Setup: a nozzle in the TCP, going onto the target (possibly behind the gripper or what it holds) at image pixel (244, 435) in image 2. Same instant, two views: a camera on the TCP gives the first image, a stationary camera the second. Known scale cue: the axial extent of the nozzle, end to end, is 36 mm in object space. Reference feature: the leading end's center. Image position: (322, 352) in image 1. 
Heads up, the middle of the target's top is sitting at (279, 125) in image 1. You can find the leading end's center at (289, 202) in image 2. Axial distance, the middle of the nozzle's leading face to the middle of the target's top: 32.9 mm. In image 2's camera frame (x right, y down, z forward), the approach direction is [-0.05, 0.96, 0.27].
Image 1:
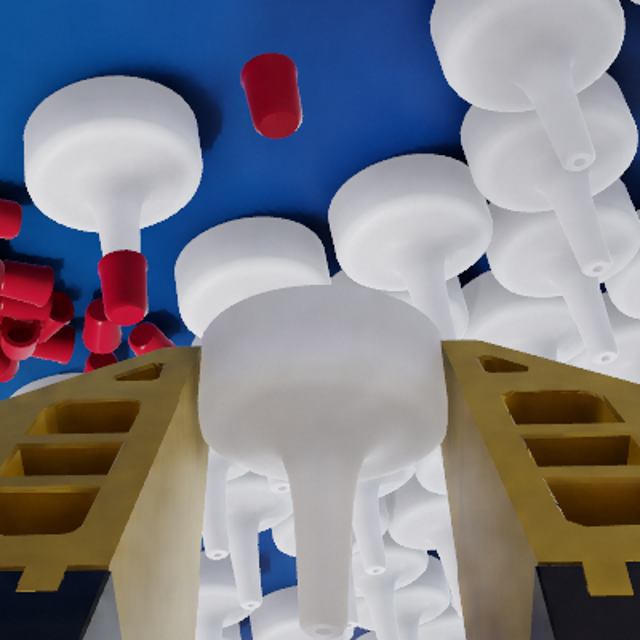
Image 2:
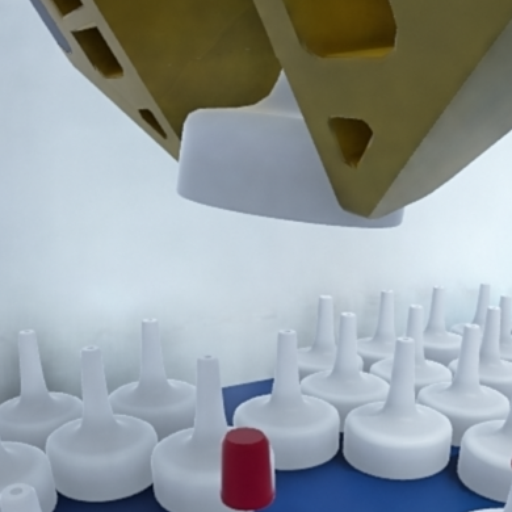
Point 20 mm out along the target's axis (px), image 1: (301, 237)
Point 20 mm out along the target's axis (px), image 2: (242, 298)
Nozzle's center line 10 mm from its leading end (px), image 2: (300, 133)
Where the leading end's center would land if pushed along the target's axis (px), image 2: (285, 420)
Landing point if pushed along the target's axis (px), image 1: (283, 161)
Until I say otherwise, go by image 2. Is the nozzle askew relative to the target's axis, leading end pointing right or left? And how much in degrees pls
6 deg left
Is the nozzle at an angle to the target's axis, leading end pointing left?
Yes
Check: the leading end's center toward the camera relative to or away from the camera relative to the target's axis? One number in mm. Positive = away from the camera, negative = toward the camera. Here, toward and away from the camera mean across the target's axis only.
5.3
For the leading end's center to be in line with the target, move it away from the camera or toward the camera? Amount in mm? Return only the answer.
5.3 mm toward
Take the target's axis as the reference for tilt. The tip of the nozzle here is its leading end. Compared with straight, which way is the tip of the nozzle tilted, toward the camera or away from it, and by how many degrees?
Away from the camera, 7°
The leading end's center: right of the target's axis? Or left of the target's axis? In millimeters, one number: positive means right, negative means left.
6.2
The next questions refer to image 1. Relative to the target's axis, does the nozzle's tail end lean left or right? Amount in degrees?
10 deg left
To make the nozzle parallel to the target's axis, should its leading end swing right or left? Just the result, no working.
Left
